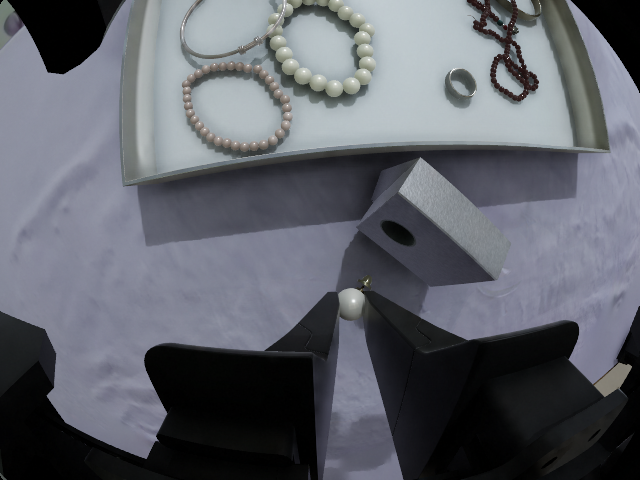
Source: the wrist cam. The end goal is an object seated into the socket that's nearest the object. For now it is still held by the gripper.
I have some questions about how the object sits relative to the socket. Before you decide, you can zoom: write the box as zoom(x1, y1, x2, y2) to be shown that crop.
zoom(290, 190, 470, 370)
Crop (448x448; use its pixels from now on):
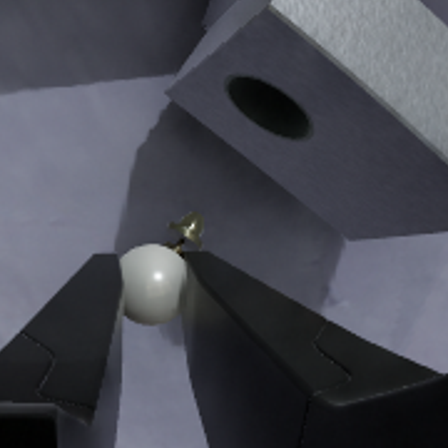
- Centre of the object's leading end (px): [199, 214]
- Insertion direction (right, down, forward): [0.58, -0.77, 0.25]
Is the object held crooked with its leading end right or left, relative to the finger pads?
Right
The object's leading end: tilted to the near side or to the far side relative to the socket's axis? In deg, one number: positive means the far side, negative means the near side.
0
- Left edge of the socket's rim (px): [228, 83]
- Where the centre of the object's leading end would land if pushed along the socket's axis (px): [271, 102]
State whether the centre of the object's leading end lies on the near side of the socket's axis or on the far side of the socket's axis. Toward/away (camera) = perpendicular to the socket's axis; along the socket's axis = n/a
Near side
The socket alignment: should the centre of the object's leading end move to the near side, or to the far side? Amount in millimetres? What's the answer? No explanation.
Far side, 2.7 mm
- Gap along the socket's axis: 23.8 mm
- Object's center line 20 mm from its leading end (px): [130, 316]
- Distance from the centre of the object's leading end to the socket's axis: 2.7 mm
